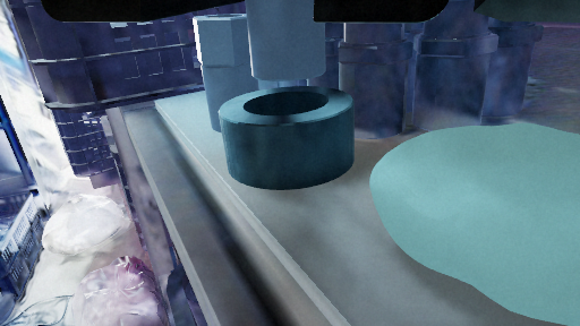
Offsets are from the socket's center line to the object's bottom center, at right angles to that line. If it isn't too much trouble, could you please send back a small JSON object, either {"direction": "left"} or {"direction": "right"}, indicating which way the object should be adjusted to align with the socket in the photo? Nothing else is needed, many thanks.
{"direction": "left"}
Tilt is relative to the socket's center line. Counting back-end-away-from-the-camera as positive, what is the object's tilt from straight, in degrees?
2 degrees
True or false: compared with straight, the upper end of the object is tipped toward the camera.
False
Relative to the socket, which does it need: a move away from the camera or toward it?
toward
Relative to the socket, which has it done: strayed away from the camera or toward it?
away
